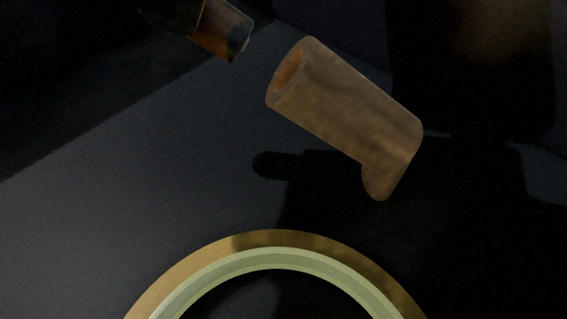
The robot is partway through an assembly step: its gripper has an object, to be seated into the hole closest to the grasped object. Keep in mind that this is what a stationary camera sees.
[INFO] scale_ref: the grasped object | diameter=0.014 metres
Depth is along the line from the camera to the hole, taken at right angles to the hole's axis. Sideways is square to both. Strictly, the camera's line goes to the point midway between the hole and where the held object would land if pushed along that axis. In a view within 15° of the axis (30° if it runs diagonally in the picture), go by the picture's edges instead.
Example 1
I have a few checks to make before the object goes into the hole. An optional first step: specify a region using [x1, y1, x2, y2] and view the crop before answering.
[180, 0, 350, 170]
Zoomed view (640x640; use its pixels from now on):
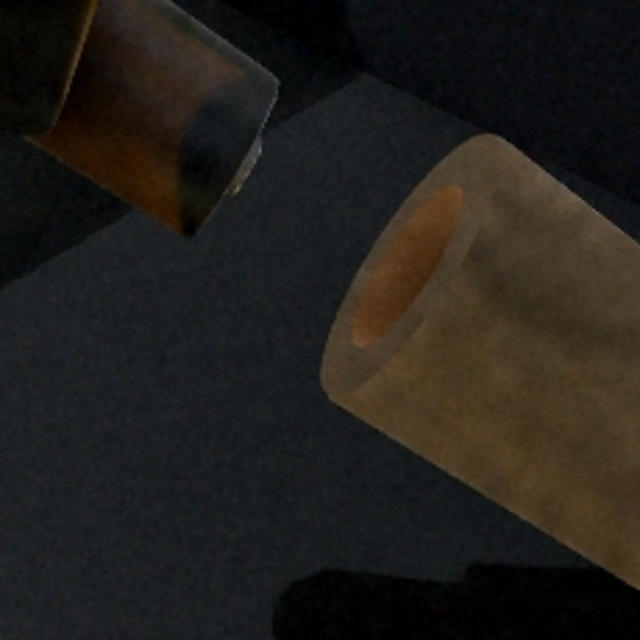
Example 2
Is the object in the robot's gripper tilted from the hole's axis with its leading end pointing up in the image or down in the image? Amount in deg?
Up, 1°
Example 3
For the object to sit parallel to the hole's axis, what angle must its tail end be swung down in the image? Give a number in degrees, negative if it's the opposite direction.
-1
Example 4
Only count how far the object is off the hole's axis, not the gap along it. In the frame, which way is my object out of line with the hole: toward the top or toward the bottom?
bottom
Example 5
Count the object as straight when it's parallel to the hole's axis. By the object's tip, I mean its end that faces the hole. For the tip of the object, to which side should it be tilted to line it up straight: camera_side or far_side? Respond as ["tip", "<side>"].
["tip", "far_side"]
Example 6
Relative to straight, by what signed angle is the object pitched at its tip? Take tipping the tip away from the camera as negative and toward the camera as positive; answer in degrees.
+2°
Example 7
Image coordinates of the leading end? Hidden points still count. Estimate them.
(247, 170)
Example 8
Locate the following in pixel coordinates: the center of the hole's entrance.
(404, 266)
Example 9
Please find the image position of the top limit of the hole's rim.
(456, 185)
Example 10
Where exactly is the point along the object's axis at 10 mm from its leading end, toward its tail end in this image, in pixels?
(133, 94)
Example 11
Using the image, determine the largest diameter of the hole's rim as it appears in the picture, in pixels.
189 px
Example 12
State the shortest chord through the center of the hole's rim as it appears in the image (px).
52 px
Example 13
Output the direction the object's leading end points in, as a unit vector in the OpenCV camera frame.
[0.82, 0.44, 0.36]
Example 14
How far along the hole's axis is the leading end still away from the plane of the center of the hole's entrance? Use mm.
14.4 mm
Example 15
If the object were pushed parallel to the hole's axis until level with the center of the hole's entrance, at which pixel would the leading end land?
(394, 272)
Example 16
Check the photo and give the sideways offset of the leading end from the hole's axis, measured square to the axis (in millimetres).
1.8 mm
